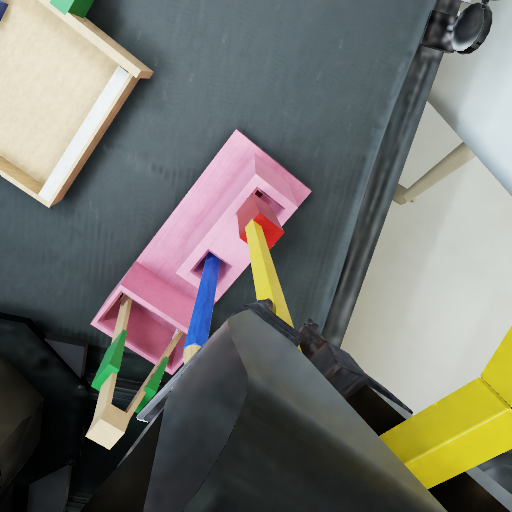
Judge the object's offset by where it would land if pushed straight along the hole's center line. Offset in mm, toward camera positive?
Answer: 5 mm
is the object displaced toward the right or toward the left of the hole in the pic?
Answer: toward the left
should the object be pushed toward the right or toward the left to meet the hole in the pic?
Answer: toward the right
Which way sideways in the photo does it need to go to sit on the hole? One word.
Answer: right
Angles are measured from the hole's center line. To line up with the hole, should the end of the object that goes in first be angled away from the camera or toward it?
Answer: toward
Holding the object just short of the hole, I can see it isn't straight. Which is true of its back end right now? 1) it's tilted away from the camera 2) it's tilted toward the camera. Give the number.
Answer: 2
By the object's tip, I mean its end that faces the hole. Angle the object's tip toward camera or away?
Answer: toward
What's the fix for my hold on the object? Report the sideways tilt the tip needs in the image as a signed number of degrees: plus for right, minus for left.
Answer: 3°
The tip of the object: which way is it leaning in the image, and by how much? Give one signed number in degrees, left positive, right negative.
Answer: 3°
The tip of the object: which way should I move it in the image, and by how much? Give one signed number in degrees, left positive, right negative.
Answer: -3°
